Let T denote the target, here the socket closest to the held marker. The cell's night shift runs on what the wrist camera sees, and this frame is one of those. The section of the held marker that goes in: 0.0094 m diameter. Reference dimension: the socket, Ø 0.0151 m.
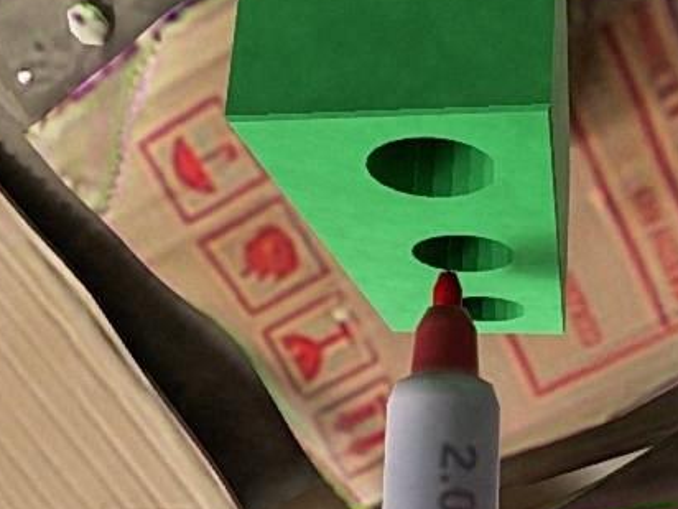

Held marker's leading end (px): (448, 270)
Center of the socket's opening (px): (463, 254)
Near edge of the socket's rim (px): (464, 234)
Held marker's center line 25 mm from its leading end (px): (442, 440)
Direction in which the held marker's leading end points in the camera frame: [0.04, -0.98, 0.17]
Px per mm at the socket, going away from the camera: 2.4
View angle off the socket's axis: 70°
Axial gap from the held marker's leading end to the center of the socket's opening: 2.6 mm
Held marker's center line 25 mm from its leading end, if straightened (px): (437, 440)
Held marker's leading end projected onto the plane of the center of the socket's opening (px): (449, 253)
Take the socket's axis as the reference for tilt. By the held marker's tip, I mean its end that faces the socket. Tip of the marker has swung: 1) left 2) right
1
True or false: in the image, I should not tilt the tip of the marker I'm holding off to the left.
True
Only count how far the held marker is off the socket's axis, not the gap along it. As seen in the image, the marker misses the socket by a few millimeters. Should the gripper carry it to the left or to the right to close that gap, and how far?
To the right, 2.0 mm
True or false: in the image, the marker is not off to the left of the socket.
False
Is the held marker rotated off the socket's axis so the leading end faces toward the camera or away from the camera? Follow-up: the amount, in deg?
Toward, 1°
